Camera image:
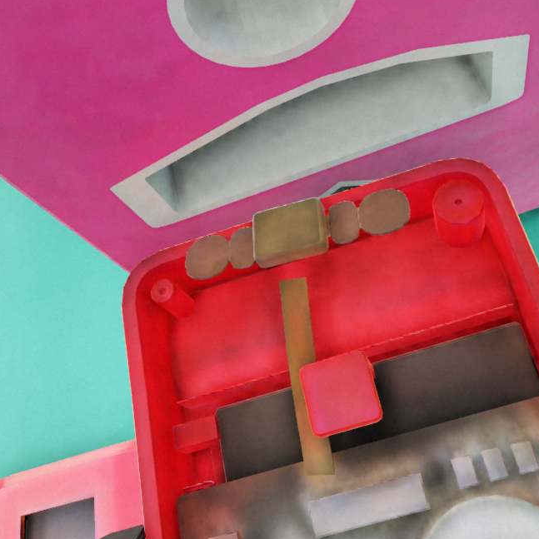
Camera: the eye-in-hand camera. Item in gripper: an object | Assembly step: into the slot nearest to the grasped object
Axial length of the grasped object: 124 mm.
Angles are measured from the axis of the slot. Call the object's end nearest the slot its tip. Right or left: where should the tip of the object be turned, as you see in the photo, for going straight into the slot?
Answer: left
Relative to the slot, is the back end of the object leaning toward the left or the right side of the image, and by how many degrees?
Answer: Toward the left side, 2 degrees
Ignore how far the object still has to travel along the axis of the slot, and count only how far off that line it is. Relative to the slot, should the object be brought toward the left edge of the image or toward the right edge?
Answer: It should be brought toward the right edge.
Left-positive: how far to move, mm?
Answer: -7.2 mm
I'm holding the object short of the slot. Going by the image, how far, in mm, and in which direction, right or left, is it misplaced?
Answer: 7.2 mm, left
